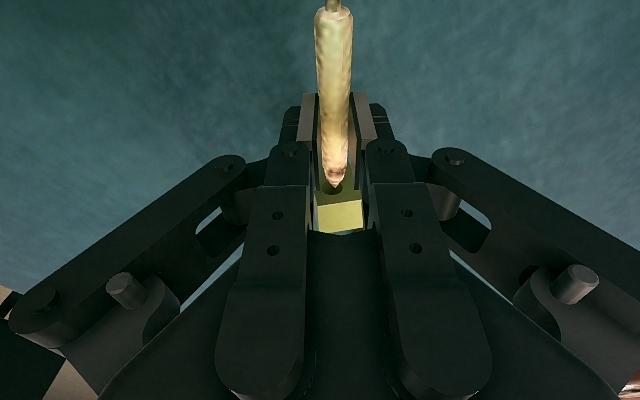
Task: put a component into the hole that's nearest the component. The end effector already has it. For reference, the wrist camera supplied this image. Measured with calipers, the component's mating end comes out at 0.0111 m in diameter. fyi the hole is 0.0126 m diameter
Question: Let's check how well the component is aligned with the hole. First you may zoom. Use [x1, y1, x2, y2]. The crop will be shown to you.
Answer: [260, 120, 380, 240]
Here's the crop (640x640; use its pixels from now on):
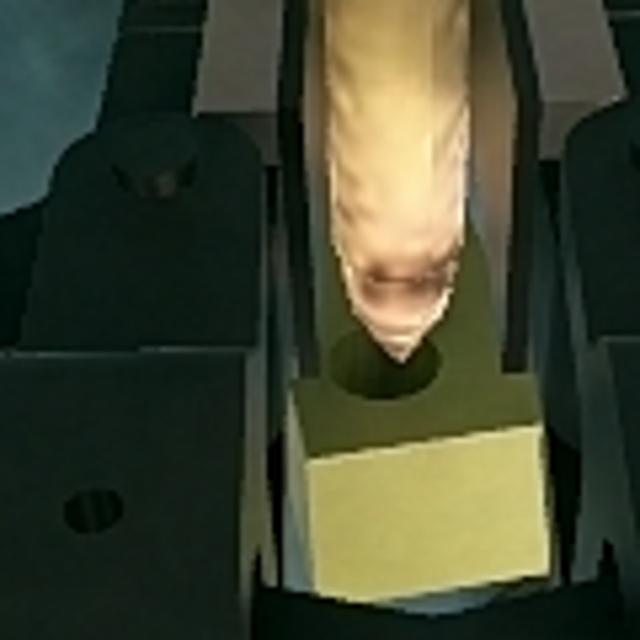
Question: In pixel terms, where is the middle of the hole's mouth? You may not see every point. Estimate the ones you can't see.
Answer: [383, 361]
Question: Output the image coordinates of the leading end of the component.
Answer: [399, 354]
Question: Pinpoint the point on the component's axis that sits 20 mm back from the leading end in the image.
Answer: [398, 229]
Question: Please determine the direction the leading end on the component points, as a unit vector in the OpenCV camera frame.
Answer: [0.05, 0.56, 0.83]
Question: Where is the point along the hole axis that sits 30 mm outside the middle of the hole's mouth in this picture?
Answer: [379, 126]
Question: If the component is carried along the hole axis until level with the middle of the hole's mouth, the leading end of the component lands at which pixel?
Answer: [399, 375]
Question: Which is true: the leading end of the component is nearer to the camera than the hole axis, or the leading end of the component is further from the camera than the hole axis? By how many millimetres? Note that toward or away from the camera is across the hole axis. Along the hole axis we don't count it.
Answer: 2 mm nearer
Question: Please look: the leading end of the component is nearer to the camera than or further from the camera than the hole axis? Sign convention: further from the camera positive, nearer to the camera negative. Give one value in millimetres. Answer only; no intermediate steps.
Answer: -2
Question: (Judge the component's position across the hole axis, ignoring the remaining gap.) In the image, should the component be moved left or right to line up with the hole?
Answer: Left
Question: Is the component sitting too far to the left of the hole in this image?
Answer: No
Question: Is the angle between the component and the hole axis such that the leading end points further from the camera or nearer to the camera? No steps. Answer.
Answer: further
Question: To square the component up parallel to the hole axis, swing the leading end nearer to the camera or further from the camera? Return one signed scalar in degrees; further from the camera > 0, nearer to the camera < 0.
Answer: -13
